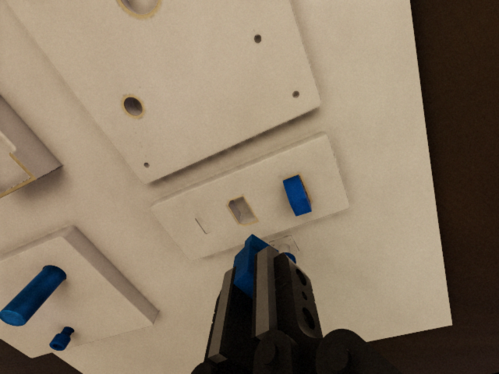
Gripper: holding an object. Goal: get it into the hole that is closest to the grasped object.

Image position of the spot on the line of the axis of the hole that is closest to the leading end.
[237, 250]

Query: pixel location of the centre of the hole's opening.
[241, 211]

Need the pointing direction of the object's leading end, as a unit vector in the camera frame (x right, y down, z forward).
[0.07, -0.47, 0.88]

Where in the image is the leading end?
[260, 247]

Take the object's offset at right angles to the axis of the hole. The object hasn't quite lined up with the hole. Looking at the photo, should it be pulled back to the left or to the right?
It should be pulled back to the left.

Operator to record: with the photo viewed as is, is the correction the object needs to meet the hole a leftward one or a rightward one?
Leftward

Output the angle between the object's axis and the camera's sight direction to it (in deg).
42

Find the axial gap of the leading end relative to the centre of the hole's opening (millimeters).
34.0

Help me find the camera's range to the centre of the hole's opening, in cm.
15.3 cm

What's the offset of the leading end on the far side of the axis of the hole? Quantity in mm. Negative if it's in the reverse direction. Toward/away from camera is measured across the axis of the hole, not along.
-3.3

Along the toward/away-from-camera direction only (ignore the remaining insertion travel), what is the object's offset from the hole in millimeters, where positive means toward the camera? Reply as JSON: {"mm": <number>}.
{"mm": 3.3}

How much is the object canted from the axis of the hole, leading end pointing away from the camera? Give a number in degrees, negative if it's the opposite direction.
0

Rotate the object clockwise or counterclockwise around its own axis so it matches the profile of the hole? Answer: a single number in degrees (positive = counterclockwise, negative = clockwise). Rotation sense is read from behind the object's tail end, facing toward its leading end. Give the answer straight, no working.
-28

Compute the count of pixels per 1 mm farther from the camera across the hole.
1.3

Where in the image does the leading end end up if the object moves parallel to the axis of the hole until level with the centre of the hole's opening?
[260, 208]

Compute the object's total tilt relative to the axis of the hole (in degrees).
2
